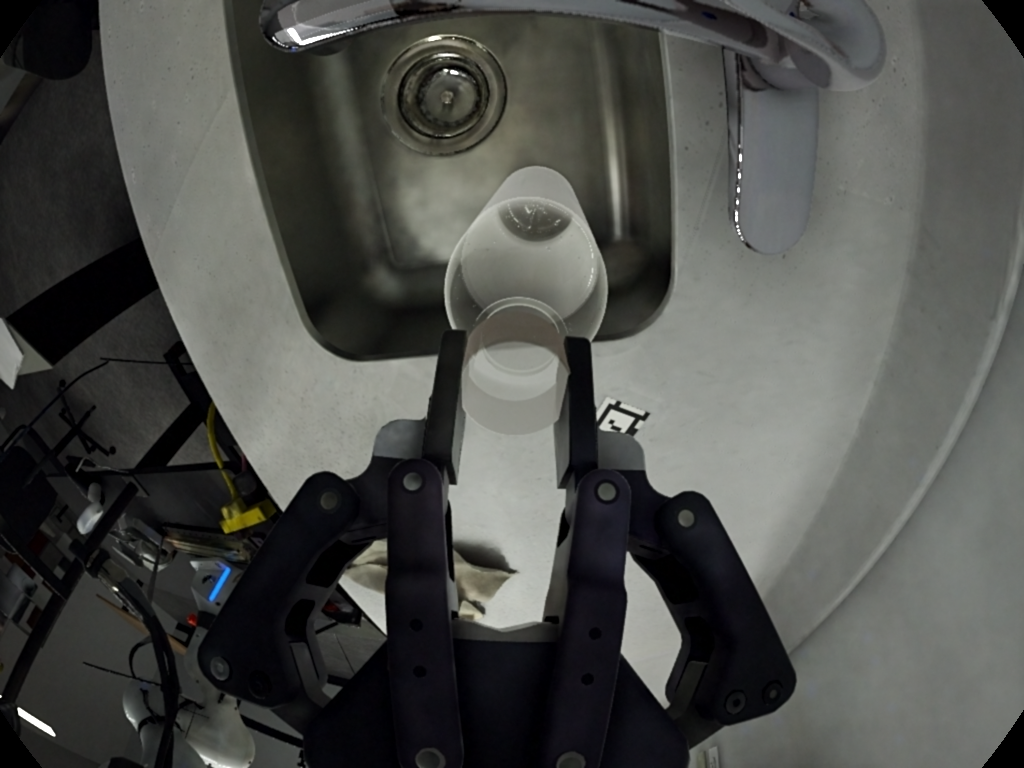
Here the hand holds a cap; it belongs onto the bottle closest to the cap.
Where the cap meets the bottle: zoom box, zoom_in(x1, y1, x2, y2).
zoom_in(440, 230, 670, 460)
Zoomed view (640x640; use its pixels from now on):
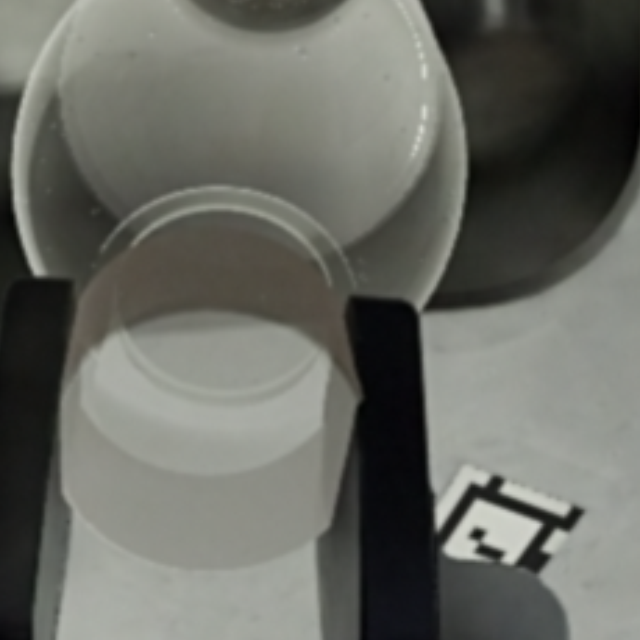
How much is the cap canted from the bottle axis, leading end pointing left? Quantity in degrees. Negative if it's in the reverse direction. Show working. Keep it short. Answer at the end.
Leading end at (208, 357)
10 mm back along its center line: (209, 407)
If it were straight, that would be at (201, 411)
The difference has a component of 7.1 px right
At about 10.34 px/mm, that's 7.1 / 10.34 = 0.7 mm
Its rear end leans asin(0.7 / 10) = 4° that way, so its leading end points left
=> 4
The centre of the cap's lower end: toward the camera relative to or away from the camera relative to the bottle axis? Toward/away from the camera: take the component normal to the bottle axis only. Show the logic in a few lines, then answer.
Leading end at (208, 357), bottle at (220, 320)
Gap along the axis ≈ 18.4 mm
Pushed straight on, it lands at (219, 277)
Its miss has a component of 42.7 px toward the camera
Scale that way ≈ 7.39 px/mm
Offset = 42.7 / 7.39 = 5.8 mm
=> toward
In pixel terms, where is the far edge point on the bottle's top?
(205, 433)
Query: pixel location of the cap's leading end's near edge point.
(225, 226)
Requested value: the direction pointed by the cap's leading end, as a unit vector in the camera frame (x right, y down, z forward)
[0.00, -0.53, 0.85]
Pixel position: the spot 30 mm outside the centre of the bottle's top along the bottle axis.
(202, 469)
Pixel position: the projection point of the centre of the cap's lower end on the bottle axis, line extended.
(210, 404)
